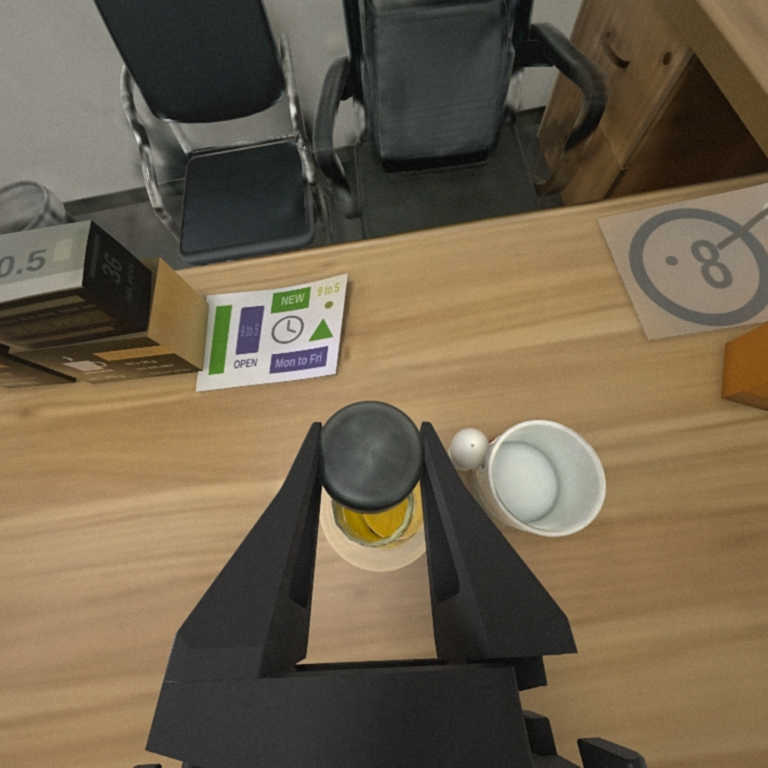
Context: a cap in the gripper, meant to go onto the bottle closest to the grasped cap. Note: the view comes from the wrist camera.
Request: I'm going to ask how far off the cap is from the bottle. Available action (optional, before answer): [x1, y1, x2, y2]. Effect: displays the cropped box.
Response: [230, 350, 470, 590]
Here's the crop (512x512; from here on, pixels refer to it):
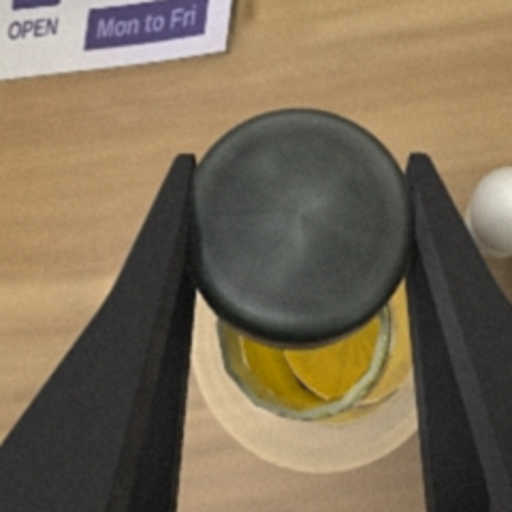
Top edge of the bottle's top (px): (301, 237)
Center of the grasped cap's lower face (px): (298, 235)
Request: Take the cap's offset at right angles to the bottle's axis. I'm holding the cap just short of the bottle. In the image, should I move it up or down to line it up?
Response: down
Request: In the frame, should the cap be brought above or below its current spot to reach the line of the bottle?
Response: Below
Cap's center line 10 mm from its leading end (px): (298, 223)
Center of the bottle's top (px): (300, 324)
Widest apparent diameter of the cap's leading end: 219 px
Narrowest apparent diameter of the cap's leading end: 216 px
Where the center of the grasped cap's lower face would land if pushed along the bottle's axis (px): (308, 244)
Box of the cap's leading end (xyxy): [188, 133, 405, 351]
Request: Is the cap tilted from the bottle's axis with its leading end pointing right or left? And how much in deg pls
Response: 7 degrees left
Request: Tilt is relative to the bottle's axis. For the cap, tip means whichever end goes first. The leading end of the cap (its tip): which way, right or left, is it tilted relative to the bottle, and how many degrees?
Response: Left, 7°
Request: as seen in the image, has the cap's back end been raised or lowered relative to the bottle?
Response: it's been raised.
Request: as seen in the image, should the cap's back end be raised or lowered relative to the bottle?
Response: it should be lowered.
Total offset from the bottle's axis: 16.4 mm
